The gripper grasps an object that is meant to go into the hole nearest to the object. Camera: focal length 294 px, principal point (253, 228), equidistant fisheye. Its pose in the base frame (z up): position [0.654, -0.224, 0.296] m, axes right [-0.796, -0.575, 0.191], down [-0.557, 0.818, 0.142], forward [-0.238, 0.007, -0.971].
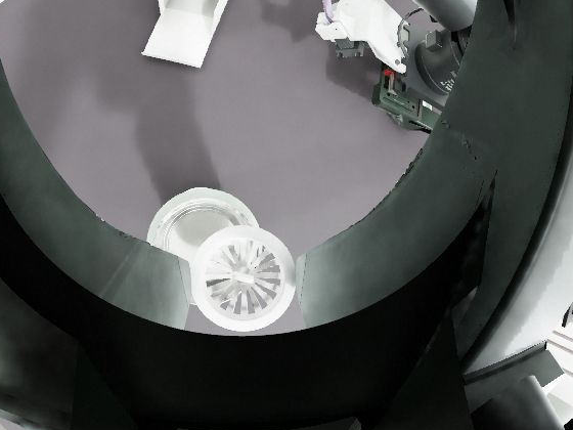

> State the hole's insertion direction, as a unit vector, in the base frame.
[0.00, 0.00, -1.00]

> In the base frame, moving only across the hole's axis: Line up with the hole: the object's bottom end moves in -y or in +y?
+y

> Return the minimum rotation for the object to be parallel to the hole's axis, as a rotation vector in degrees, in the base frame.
[-4, -16, 0]

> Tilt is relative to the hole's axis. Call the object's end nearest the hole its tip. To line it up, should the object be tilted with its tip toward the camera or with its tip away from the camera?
Tilt it 15° with its tip toward the camera.

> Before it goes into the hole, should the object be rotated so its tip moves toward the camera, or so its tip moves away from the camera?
It should be rotated so its tip moves toward the camera.

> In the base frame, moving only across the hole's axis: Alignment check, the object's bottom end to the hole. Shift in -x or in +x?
+x

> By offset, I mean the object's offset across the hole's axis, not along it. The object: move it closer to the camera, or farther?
Closer

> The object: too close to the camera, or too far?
Too far
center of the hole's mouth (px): (205, 255)
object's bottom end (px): (243, 275)
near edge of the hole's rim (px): (188, 206)
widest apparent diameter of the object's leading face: 68 px
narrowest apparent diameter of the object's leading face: 67 px
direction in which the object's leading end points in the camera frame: [-0.01, 0.07, 1.00]
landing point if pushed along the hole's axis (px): (241, 271)
